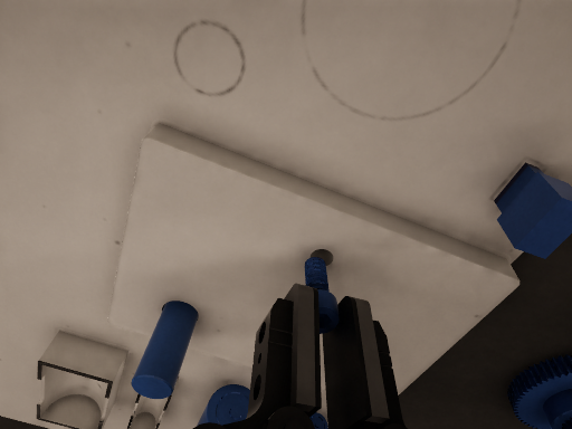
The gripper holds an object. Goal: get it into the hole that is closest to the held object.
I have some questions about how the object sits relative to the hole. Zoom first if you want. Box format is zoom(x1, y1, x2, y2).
zoom(260, 210, 380, 330)
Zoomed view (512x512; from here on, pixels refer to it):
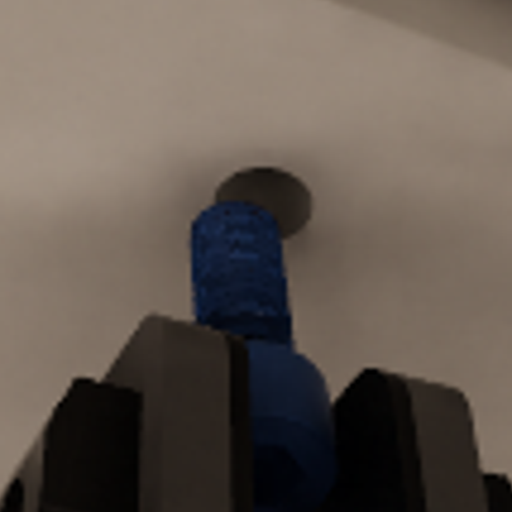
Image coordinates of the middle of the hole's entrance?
x=263, y=206
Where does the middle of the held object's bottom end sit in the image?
x=234, y=231
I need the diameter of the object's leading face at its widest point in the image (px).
90 px
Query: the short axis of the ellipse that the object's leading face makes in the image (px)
70 px
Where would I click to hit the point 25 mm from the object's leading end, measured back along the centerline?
x=254, y=438
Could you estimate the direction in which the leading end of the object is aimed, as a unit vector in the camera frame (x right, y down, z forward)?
[0.00, -0.53, 0.85]
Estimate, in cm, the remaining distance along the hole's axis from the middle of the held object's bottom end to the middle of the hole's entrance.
0.31 cm
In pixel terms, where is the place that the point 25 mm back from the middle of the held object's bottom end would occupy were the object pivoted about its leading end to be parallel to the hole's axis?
x=227, y=449
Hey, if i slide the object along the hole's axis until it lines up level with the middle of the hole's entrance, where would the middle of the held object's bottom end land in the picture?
x=234, y=208
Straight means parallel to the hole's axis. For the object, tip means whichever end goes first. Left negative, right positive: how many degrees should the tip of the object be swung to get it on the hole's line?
5°
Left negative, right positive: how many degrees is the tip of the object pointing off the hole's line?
-5°
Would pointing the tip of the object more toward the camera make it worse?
No
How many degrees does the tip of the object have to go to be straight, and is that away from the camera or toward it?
3°, toward the camera
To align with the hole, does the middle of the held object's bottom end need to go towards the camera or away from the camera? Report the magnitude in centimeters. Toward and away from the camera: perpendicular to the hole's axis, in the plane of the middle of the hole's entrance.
Towards, 0.04 cm
